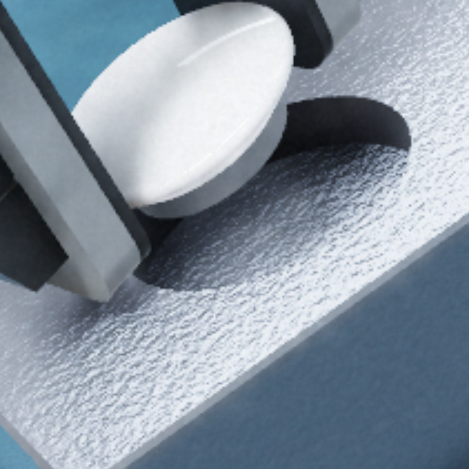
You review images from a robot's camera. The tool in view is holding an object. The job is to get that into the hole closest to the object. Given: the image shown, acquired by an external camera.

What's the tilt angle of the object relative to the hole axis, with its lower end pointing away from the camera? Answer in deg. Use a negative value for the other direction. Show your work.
Lower end at (208,149)
10 mm back along its center line: (157,84)
If it were straight, that would be at (169,72)
The difference has a component of 3.5 px towards the camera
At about 4.06 px/mm, that's 3.5 / 4.06 = 0.9 mm
Its upper end leans asin(0.9 / 10) = 5° that way, so its lower end points away from the camera
So: 5
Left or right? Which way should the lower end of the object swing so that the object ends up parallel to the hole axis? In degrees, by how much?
10 degrees left
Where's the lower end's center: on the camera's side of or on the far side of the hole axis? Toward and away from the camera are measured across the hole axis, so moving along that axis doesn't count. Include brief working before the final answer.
Lower end at (208,149), hole at (262,188)
Gap along the axis ≈ 4.8 mm
Pushed straight in, it lands at (226,185)
Its miss has a component of 18.5 px away from the camera
Scale that way ≈ 4.51 px/mm
Offset = 18.5 / 4.51 = 4.1 mm
So: far side
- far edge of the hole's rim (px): (230,125)
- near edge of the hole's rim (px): (299,261)
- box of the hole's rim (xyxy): [119, 96, 411, 290]
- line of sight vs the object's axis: 58 degrees
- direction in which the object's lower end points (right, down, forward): [0.54, 0.64, 0.55]
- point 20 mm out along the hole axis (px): (185,30)
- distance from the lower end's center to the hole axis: 5.2 mm
